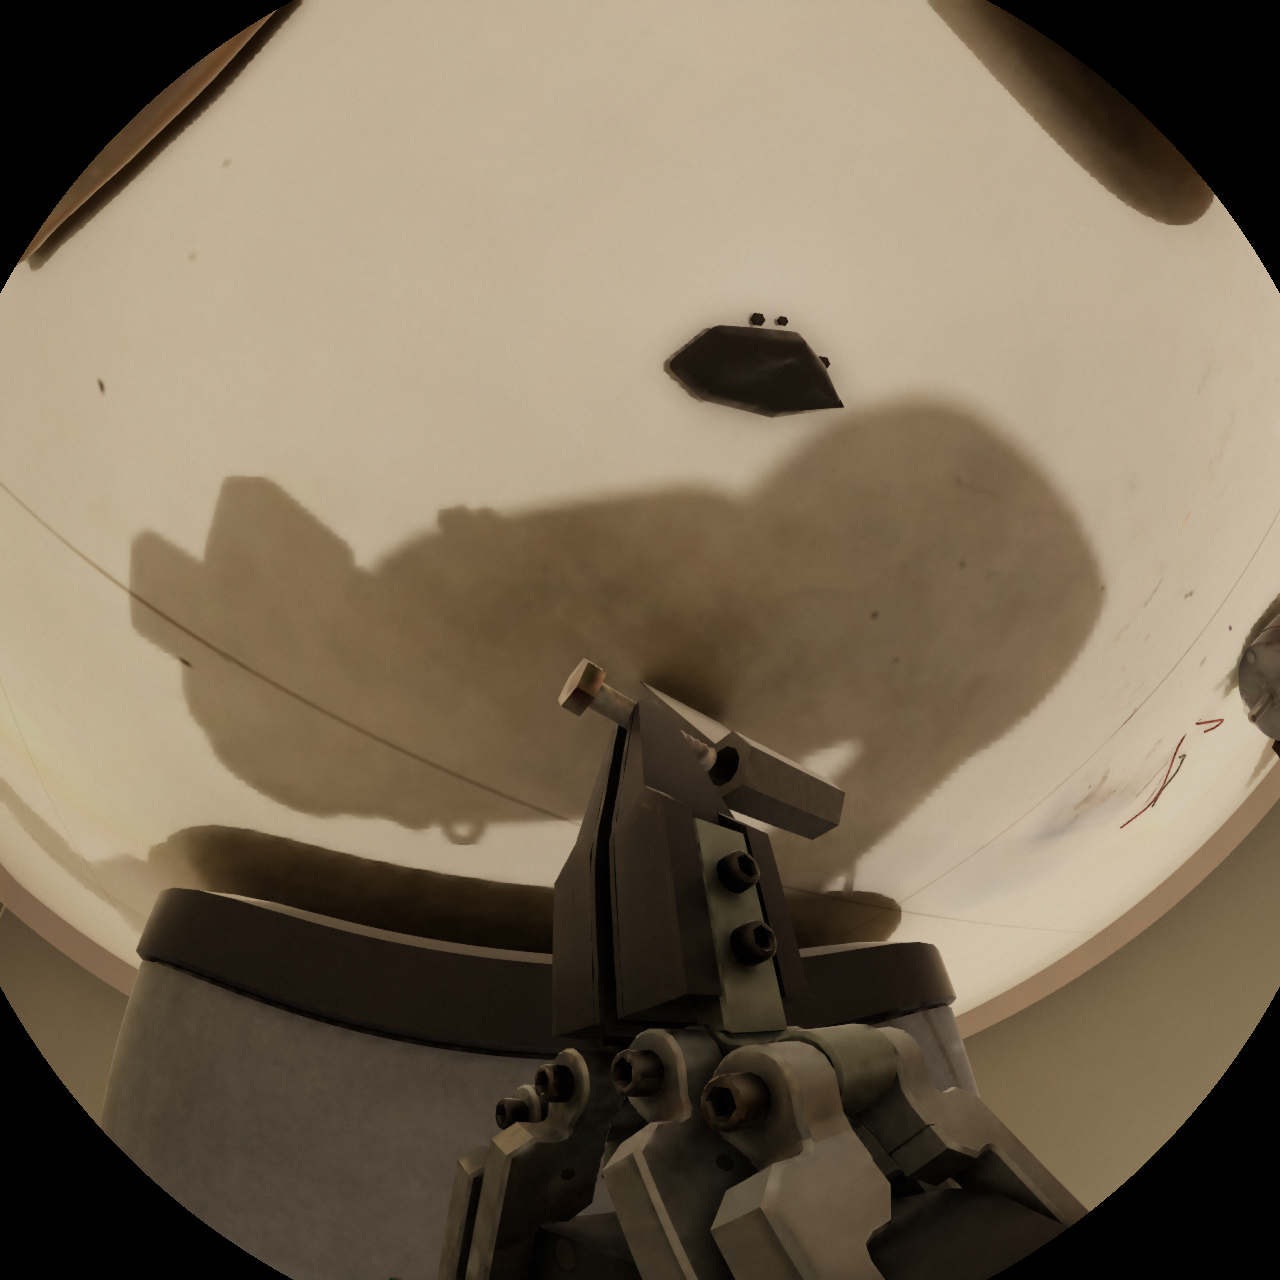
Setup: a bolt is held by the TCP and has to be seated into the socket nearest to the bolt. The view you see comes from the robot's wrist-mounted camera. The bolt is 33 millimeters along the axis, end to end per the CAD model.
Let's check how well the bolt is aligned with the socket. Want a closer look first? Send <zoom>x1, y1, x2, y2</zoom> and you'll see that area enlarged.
<zoom>560, 650, 750, 840</zoom>
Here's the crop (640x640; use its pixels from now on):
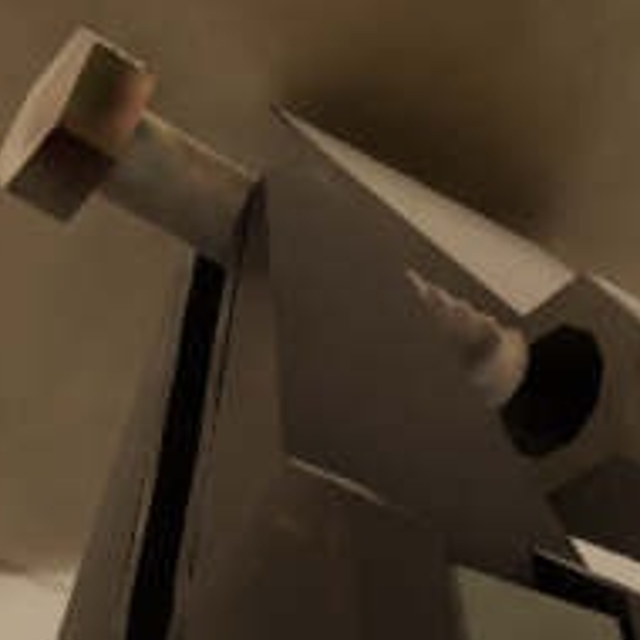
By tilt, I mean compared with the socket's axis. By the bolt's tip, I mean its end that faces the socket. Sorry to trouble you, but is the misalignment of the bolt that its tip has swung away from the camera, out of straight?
No
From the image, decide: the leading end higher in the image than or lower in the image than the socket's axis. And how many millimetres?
0.4 mm lower
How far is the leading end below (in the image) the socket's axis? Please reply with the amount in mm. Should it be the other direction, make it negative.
+0.4
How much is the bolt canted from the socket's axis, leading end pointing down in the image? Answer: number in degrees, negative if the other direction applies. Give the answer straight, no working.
+4
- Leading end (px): [503, 375]
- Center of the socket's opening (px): [551, 390]
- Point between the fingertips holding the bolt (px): [270, 192]
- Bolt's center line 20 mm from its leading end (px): [240, 223]
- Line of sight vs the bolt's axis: 60°
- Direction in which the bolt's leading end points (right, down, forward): [0.81, 0.52, 0.27]
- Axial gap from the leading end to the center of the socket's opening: 4.0 mm
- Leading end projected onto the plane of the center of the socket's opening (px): [548, 395]
